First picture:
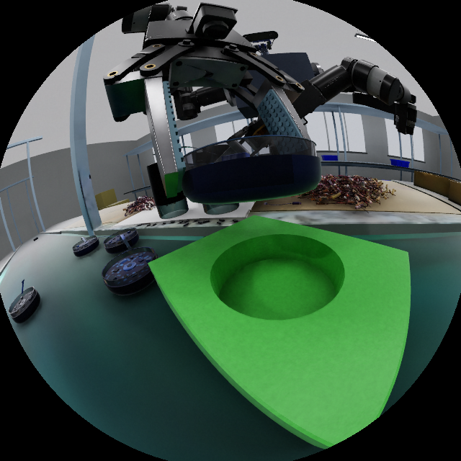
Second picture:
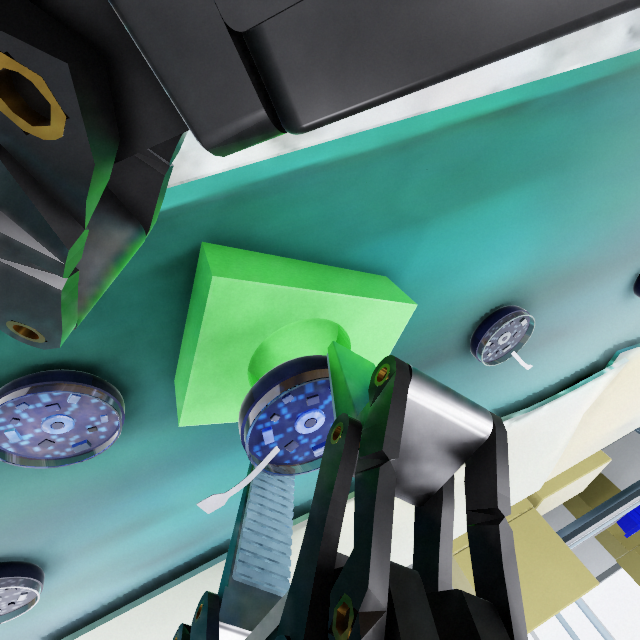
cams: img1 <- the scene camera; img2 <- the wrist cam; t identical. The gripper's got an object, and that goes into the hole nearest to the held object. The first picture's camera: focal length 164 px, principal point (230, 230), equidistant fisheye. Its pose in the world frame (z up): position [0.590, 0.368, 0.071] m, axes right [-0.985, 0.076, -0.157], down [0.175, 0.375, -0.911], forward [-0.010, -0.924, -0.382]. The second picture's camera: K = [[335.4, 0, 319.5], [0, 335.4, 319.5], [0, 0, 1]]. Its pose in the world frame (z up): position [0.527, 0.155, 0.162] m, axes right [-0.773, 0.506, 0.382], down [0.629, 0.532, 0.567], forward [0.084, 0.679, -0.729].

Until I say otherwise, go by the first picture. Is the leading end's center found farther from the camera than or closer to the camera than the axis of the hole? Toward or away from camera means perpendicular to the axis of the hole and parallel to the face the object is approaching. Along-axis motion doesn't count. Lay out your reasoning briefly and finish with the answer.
The first picture: leading end at (253, 193), hole at (277, 263)
The second picture: leading end at (300, 400), hole at (301, 363)
Let g be the gap along the axis, d the offset away from the first picture's camera, and s the offset to the right in the first picture
s ≈ -9.0 mm
In the first picture it looks 33.5 mm out along the axis: 0.81 g + 0.58 d + 0.04 s = 33.5
In the second picture it looks 16.6 mm out along the axis: 0.74 g - 0.67 d - 0.02 s = 16.6
Solving: g = 33.1 mm, d = 12.1 mm
So: farther
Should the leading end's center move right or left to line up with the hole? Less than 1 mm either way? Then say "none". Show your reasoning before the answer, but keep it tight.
Leading end at (253, 193), hole at (277, 263)
Gap along the axis ≈ 33.0 mm
Pushed straight in, it lands at (259, 252)
Its miss has a component of 17.0 px left
Scale that way ≈ 1.89 px/mm
Offset = 17.0 / 1.89 = 9.0 mm
So: right
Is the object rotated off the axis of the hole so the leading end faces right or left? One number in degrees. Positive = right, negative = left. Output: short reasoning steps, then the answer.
Leading end at (253, 193)
30 mm back along its center line: (244, 133)
If it were straight, that would be at (244, 132)
The difference has a component of 0.0 px right
At about 2.11 px/mm, that's 0.0 / 2.11 = 0.0 mm
Its back end leans asin(0.0 / 30) = 0° that way
So: 0
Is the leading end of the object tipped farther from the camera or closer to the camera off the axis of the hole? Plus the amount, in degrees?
5° closer
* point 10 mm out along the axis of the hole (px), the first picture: (276, 246)
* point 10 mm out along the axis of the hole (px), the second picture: (307, 374)
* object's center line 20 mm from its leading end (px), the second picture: (313, 430)
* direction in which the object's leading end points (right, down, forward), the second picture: [-0.35, -0.51, 0.79]
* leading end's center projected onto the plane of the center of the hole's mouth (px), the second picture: (281, 358)
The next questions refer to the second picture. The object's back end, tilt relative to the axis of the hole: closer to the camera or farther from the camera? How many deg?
5° closer
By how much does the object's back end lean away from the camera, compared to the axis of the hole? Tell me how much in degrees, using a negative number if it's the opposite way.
-5
